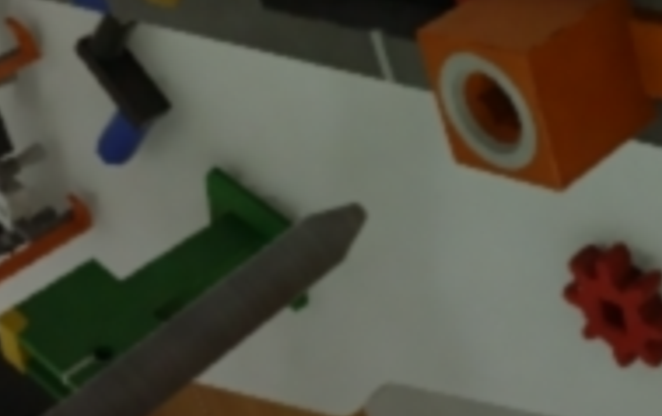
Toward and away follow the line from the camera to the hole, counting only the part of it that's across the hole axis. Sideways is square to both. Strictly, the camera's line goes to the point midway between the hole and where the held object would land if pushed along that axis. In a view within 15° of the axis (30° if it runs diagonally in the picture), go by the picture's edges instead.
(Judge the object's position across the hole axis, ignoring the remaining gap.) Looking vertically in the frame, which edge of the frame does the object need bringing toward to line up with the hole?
The top edge
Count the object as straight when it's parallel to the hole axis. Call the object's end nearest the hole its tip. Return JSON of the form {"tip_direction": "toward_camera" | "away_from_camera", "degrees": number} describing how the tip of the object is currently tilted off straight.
{"tip_direction": "toward_camera", "degrees": 6}
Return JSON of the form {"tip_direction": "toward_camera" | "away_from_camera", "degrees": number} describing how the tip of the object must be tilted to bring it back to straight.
{"tip_direction": "away_from_camera", "degrees": 6}
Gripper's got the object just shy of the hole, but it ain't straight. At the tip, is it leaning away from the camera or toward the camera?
Toward
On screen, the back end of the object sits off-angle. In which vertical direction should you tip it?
Up
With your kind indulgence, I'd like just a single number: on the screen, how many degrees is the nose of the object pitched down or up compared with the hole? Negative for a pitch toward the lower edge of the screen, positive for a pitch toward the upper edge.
+3°
